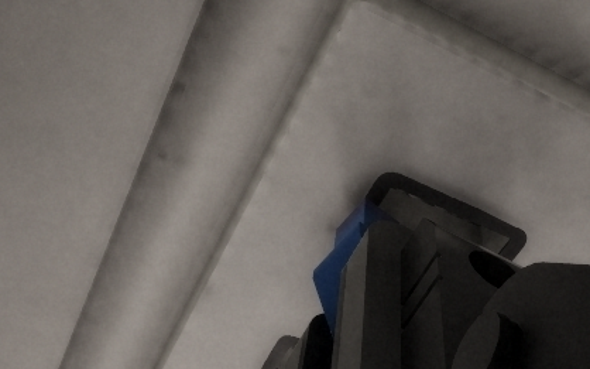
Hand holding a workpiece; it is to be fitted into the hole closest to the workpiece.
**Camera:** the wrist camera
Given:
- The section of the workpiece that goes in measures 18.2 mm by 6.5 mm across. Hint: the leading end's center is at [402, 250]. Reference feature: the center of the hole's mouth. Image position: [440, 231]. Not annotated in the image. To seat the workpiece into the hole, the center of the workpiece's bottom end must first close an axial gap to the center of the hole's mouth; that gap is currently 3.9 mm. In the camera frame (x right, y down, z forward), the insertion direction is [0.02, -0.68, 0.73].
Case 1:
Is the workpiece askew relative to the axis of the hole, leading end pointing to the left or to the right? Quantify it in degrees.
1° left
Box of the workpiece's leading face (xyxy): [335, 197, 466, 300]
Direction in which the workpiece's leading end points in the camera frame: [0.00, -0.56, 0.83]
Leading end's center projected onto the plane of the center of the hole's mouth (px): [402, 232]
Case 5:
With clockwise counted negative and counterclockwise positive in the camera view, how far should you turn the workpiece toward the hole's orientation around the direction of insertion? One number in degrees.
+11°
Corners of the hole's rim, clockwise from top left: [391, 185], [512, 239], [484, 273], [366, 223]
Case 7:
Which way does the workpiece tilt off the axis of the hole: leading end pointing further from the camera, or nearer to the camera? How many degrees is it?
9° further
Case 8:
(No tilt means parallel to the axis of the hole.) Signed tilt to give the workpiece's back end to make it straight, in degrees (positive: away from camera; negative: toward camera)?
+9°
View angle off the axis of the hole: 39°
